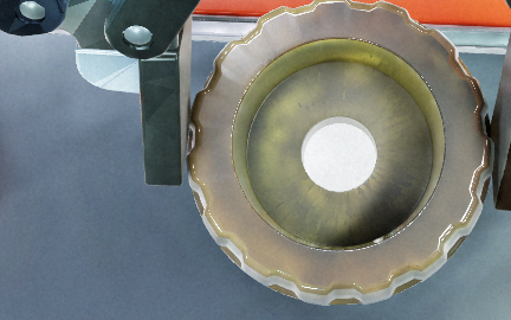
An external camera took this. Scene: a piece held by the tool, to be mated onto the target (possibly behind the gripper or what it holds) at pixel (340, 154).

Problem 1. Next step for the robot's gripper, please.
Move the piece 2.0 mm toward the top of the picture. Then guide it straight on.

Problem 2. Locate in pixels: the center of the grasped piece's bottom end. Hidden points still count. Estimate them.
[339, 159]

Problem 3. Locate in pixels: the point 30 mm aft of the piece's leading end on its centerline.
[337, 144]

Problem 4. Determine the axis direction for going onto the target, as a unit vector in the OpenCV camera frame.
[0.09, 0.06, 0.99]

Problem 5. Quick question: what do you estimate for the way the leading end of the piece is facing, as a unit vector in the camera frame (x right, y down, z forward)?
[0.10, 0.07, 0.99]

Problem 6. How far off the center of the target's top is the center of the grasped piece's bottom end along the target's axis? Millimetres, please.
Hard to tell when looking along the axis: about 0 to 23 mm. A look from the side would help.

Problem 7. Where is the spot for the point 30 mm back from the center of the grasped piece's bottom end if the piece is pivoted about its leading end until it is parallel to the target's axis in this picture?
[338, 144]

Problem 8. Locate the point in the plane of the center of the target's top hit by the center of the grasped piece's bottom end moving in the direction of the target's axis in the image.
[340, 163]
